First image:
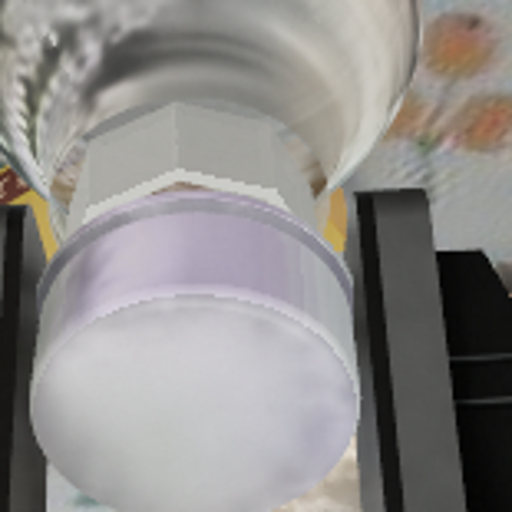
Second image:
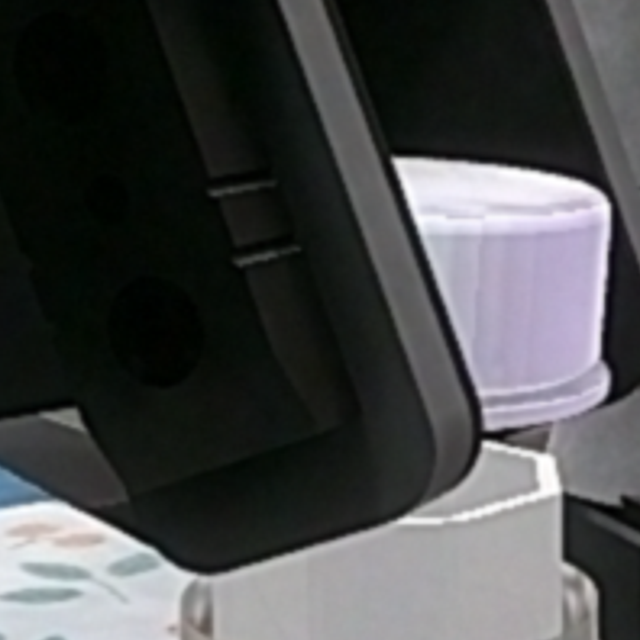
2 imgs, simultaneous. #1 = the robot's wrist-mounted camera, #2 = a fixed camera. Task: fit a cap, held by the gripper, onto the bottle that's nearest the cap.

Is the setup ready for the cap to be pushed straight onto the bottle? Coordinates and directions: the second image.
No. Swing the cap's back end 3 degrees to the left, pivoting on its leading end. Then guide it straight on.
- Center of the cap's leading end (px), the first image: x=196, y=318
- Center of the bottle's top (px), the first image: x=191, y=268
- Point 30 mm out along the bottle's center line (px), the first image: x=197, y=508
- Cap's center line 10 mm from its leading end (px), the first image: x=196, y=390
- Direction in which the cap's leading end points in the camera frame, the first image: [-0.03, -0.60, 0.80]
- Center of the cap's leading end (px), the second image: x=382, y=377
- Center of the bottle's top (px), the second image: x=386, y=474
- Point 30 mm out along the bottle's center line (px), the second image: x=380, y=48
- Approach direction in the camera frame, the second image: [0.01, 0.99, 0.17]
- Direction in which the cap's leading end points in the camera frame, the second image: [-0.05, 0.98, 0.18]
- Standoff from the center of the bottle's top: 7.1 mm
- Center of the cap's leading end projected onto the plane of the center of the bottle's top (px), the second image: x=383, y=475
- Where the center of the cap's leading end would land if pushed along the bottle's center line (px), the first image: x=195, y=268
